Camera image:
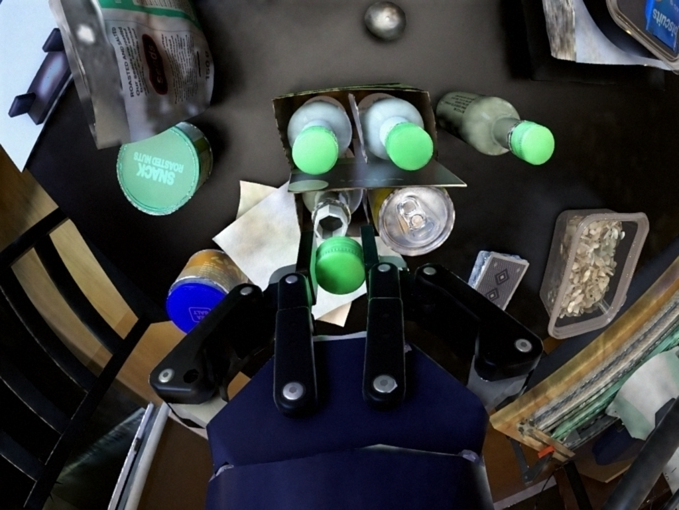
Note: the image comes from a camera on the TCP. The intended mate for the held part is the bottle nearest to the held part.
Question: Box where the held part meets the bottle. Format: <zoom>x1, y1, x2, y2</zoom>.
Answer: <zoom>270, 190, 380, 300</zoom>
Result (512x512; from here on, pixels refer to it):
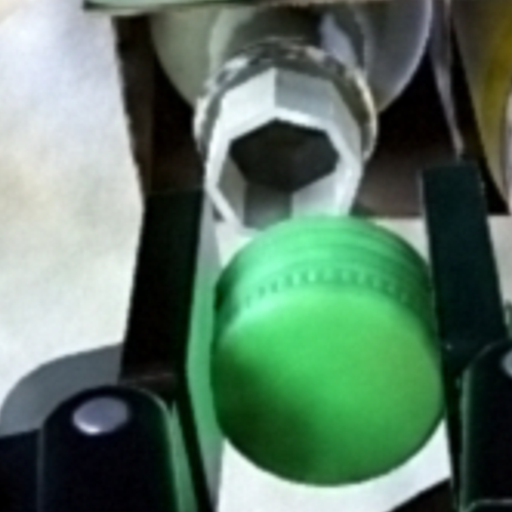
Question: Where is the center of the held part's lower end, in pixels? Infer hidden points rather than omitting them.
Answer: (327, 310)
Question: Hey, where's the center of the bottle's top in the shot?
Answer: (283, 177)
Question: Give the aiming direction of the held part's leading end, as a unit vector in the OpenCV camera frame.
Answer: [-0.01, -0.50, 0.87]
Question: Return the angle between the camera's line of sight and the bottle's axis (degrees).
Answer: 25
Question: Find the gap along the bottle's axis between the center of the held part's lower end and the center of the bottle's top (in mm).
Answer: 35.0
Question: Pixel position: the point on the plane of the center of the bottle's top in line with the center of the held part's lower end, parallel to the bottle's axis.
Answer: (324, 176)
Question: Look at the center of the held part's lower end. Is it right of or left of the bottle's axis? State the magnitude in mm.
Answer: 5.3 mm right
